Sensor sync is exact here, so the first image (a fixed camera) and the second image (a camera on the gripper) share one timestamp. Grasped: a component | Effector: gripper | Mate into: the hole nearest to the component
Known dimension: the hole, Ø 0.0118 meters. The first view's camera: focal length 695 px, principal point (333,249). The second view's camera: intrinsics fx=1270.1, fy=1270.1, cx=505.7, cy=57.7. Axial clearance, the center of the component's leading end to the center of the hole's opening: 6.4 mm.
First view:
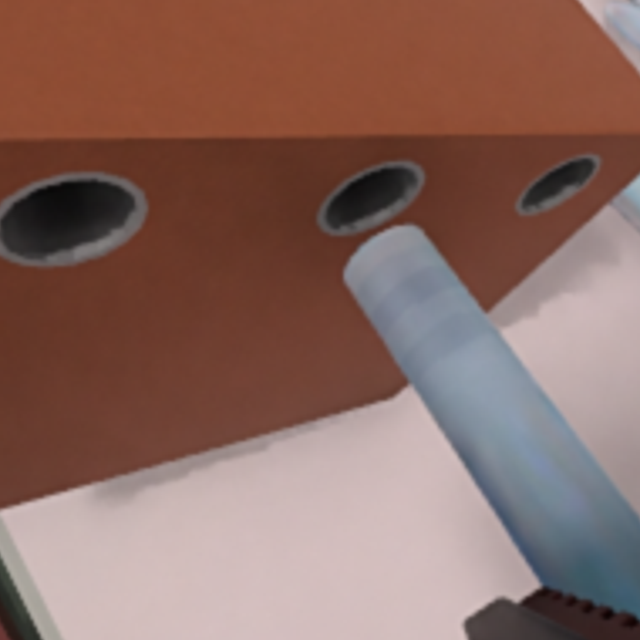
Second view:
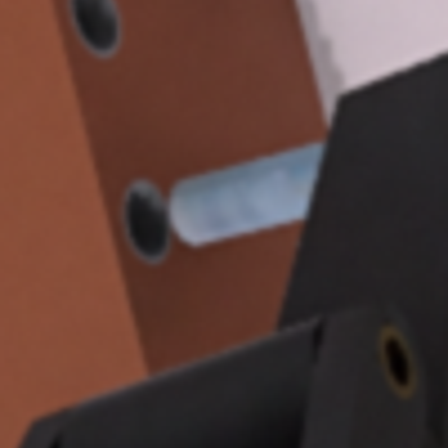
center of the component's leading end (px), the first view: (383,257)
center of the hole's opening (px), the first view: (371,200)
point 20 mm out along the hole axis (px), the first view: (452,350)
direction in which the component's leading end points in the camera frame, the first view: [-0.48, -0.72, 0.50]
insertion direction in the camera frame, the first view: [-0.40, -0.81, 0.43]
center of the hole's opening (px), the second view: (148,221)
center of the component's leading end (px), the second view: (191,212)
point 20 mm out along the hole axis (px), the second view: (259,195)
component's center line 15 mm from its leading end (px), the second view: (268,191)
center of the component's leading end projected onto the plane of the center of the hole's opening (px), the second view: (156,220)
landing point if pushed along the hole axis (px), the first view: (360,213)

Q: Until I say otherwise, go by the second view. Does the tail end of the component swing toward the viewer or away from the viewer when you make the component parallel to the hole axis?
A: away

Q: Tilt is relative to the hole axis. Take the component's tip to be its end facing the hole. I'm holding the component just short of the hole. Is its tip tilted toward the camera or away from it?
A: Away from the camera.

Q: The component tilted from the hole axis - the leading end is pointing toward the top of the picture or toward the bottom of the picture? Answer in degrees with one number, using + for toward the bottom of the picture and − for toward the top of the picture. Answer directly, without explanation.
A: +1

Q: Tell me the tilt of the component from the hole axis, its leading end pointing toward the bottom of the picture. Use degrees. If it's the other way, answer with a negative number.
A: +1

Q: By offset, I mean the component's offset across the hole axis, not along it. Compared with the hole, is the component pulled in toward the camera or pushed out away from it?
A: Pushed out

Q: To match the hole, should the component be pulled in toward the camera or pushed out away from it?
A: Pulled in
